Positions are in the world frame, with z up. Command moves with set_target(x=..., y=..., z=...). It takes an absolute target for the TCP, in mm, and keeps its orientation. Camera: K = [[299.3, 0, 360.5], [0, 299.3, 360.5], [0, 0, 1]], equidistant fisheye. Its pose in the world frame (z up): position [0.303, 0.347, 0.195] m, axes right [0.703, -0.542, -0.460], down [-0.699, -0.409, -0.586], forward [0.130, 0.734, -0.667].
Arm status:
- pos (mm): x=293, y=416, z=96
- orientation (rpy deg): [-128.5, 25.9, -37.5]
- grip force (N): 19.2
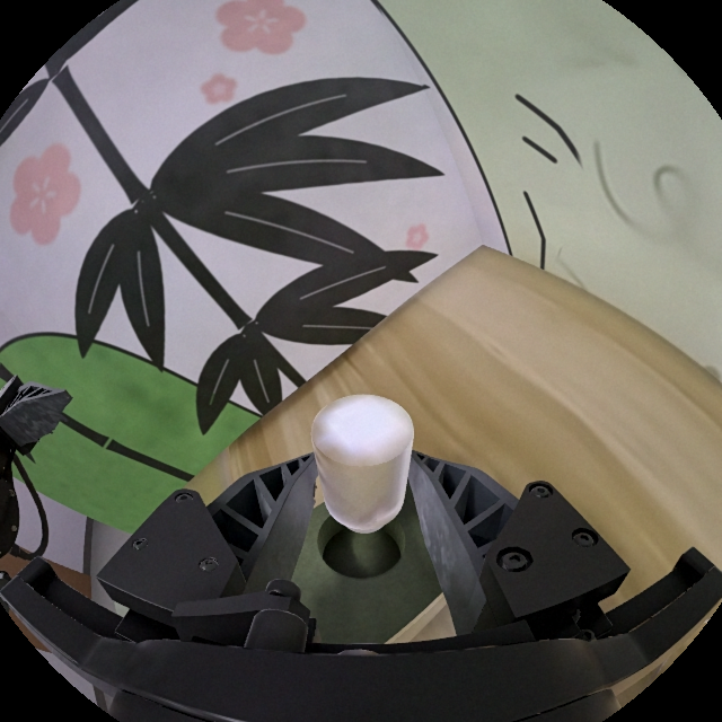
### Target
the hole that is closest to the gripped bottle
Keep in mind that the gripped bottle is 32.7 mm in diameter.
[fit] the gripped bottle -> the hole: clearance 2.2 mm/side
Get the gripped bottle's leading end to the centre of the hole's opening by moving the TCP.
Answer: set_target(x=285, y=405, z=100)
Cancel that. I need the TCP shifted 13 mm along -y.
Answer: set_target(x=293, y=403, z=96)
